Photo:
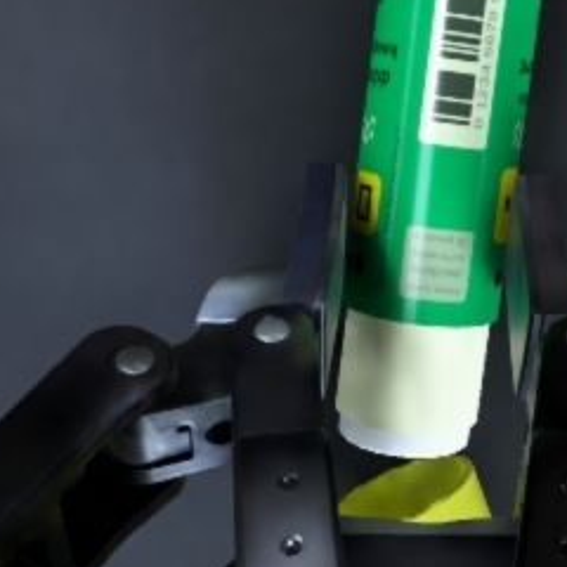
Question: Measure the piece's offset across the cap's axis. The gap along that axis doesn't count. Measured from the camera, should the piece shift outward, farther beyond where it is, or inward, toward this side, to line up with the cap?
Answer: Outward
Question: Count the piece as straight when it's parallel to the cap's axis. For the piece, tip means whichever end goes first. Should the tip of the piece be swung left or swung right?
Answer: It should be swung right.
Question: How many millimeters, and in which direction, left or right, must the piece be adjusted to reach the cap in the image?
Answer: 4.6 mm, left
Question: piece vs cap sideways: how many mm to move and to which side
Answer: 4.6 mm, left
